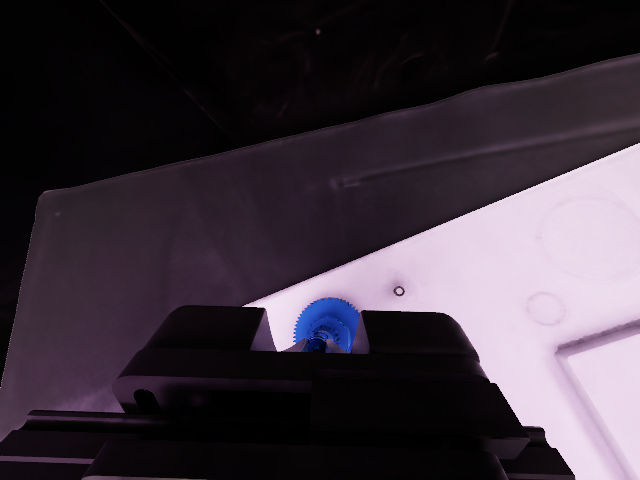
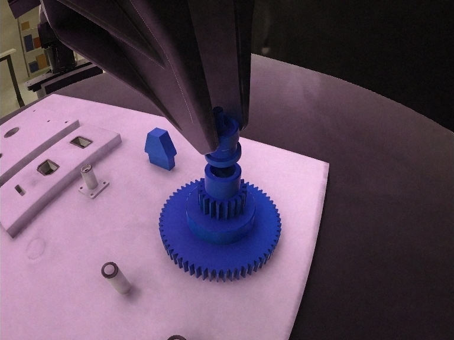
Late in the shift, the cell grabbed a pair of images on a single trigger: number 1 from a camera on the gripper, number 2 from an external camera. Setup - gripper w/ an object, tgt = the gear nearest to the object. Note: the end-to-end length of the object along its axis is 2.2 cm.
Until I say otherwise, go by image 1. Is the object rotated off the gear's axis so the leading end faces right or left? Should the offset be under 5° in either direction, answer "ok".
Left

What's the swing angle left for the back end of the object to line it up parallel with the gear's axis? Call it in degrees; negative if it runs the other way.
13.2

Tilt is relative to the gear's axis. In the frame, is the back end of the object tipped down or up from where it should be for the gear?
up

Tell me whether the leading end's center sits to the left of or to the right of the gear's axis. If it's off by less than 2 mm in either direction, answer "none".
none
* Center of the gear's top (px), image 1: (319, 344)
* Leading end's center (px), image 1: (317, 346)
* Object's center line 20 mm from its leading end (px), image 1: (316, 350)
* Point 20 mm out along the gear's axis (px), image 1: (312, 349)
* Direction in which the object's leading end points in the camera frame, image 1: [0.01, 0.29, 0.96]
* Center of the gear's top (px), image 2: (223, 168)
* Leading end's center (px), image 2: (223, 153)
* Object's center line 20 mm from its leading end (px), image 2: (218, 114)
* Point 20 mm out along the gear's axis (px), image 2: (225, 126)
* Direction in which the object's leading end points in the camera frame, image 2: [0.07, 0.61, 0.79]
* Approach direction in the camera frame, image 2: [-0.04, 0.76, 0.65]
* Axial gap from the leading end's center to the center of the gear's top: 7 mm
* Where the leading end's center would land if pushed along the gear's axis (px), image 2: (222, 168)
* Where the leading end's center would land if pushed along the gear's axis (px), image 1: (319, 344)

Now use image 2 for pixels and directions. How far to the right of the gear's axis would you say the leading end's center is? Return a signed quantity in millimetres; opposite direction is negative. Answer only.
0

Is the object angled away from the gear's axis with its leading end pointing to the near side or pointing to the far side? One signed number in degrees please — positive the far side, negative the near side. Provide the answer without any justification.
12.3

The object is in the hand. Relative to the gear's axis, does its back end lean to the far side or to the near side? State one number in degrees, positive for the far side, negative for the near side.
-12.3
